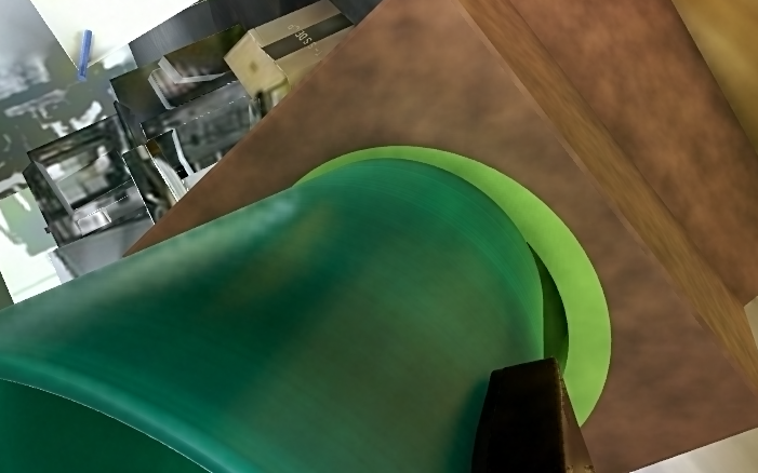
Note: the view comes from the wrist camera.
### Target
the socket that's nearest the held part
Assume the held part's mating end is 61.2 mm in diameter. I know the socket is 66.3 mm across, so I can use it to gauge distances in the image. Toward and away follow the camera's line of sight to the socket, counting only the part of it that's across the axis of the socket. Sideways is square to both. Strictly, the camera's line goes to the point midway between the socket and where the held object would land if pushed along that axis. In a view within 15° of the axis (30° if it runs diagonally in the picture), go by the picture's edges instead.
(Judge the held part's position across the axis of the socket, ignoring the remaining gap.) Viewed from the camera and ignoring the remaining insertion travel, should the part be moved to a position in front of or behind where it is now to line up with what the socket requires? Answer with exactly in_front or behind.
behind
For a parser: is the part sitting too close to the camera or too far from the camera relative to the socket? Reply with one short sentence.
It is too close to the camera.
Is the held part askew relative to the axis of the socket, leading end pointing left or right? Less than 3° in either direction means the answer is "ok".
ok
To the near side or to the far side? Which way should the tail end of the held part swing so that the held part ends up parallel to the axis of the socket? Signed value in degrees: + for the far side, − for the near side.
-1
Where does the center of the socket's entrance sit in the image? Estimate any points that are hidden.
(414, 325)
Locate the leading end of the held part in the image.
(404, 285)
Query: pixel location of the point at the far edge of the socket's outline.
(353, 415)
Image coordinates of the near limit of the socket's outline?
(490, 211)
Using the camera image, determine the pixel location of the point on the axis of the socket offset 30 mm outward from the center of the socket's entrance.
(364, 408)
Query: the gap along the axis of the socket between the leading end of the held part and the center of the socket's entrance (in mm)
7.0 mm
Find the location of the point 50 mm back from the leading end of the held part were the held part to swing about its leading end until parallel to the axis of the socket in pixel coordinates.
(287, 450)
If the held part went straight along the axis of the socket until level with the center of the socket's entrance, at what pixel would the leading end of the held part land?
(414, 271)
